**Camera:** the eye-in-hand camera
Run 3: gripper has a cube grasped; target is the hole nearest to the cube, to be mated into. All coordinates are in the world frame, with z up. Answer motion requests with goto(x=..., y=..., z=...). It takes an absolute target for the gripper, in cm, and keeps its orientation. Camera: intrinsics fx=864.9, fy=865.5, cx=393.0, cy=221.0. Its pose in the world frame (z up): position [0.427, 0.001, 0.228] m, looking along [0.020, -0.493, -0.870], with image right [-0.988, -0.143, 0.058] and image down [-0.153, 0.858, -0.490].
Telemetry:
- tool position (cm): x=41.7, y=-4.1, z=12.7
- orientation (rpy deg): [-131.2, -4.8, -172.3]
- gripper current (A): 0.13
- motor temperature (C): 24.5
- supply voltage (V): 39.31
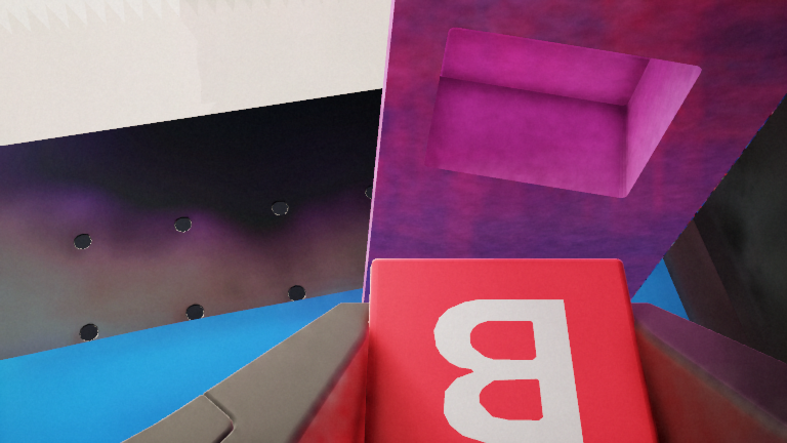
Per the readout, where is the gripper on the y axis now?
-4.1 cm
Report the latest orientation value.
[-131.2, -4.8, -172.3]
